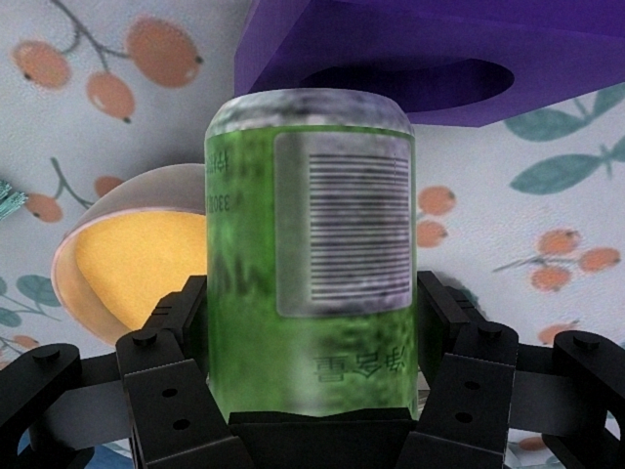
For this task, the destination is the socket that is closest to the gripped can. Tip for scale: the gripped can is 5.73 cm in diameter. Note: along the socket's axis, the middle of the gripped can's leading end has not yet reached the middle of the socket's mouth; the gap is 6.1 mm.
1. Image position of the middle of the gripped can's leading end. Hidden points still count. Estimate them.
(309, 110)
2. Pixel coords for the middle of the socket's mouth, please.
(401, 90)
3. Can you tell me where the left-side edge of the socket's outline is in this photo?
(296, 93)
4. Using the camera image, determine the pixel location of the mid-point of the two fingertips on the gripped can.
(311, 305)
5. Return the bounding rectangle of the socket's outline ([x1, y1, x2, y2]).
[296, 55, 513, 113]
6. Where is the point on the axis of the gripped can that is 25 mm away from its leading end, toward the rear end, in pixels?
(310, 200)
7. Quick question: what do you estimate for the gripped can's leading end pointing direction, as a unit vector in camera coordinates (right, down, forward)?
[-0.01, -1.00, -0.02]
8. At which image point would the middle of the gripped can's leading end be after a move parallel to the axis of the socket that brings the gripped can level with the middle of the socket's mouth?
(309, 88)
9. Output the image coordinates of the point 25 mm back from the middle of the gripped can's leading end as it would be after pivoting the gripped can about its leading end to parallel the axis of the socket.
(310, 200)
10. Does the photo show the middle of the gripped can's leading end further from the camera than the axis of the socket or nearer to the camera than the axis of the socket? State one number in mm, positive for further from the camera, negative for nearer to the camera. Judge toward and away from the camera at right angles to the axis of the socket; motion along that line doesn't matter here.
-5
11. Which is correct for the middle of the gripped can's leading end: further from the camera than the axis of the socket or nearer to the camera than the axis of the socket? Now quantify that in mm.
5 mm nearer
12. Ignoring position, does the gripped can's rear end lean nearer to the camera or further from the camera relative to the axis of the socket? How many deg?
1° further
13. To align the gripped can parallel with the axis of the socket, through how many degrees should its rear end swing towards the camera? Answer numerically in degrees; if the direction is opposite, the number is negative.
1
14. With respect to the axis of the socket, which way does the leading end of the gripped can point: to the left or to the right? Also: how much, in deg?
0°
